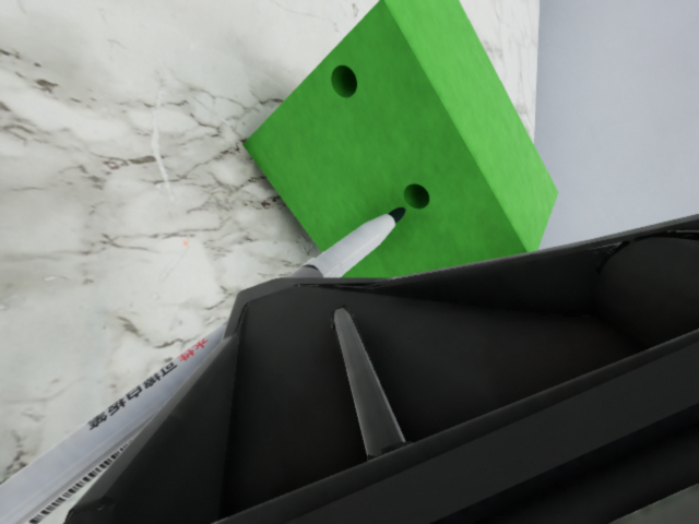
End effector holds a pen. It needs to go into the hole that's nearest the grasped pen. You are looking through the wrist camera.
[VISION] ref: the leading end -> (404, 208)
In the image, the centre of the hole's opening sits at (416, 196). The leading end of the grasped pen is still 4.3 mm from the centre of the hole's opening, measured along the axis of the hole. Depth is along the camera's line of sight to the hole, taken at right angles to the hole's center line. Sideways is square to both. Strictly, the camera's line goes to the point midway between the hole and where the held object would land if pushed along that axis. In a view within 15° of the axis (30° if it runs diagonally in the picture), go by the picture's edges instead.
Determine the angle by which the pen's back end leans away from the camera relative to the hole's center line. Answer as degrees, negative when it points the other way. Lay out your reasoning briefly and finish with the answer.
If it were straight, the pen would be seen about 39° from end-on
It's seen about 49° from end-on
Its back end leans 49 - 39 = 10° further from the camera, so its leading end points nearer to the camera
So: 10

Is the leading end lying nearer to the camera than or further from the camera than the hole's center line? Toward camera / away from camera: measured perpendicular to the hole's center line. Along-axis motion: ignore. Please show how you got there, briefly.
Leading end at (404, 208), hole at (416, 196)
Gap along the axis ≈ 4.3 mm
Pushed straight in, it lands at (409, 203)
Its miss has a component of 9.3 px further from the camera
Scale that way ≈ 2.31 px/mm
Offset = 9.3 / 2.31 = 4.0 mm
So: further

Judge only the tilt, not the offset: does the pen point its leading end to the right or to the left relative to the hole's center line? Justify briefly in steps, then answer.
Leading end at (404, 208)
50 mm back along its center line: (298, 290)
If it were straight, that would be at (325, 299)
The difference has a component of 27.0 px to the left
At about 3.62 px/mm, that's 27.0 / 3.62 = 7.5 mm
Its back end leans asin(7.5 / 50) = 9° that way, so its leading end points to the right
So: right

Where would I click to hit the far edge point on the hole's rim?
(409, 205)

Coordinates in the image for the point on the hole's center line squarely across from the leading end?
(411, 202)
